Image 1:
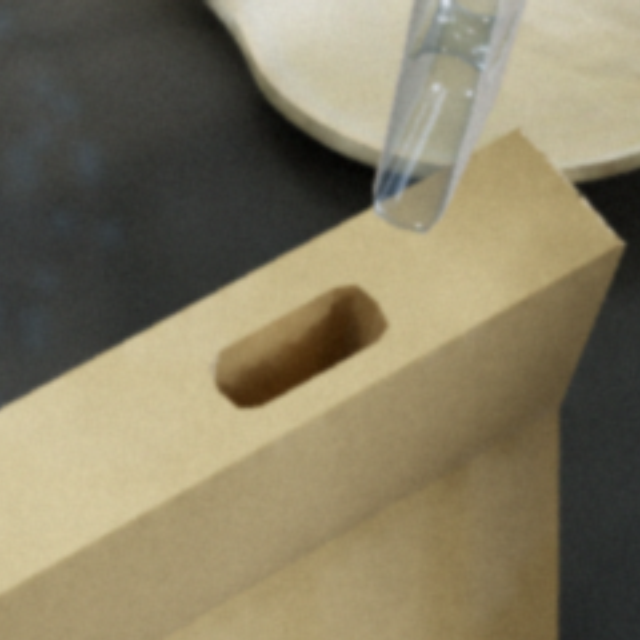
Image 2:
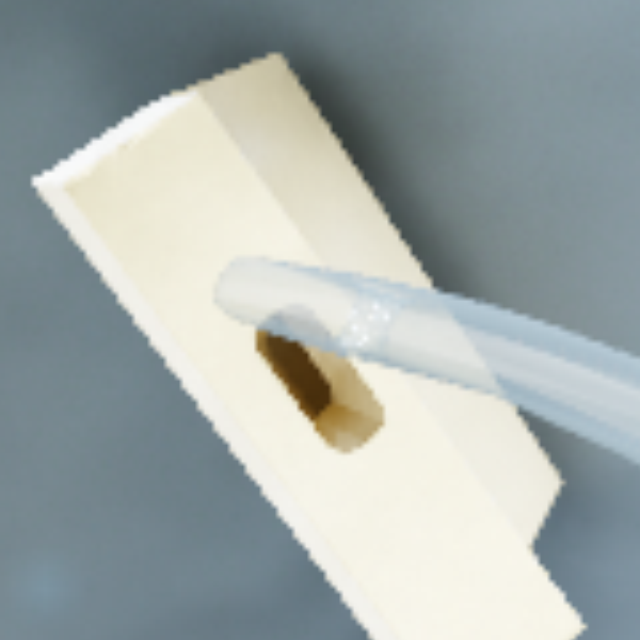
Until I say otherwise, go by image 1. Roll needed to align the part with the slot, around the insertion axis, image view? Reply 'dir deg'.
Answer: cw 33

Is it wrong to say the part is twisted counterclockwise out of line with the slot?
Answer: No

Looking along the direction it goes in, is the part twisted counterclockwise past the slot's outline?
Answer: Yes.

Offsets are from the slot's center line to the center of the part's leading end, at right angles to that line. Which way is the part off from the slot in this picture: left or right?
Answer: right

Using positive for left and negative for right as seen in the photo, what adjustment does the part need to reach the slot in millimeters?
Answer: +7.5 mm

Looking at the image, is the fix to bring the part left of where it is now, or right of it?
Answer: The fix is to bring it left.

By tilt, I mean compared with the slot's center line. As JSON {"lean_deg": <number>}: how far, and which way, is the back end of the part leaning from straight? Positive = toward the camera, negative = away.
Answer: {"lean_deg": 8}

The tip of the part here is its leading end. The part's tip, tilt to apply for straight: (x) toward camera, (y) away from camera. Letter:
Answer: x

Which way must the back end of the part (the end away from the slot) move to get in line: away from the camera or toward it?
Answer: Away from the camera

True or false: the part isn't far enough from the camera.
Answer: False
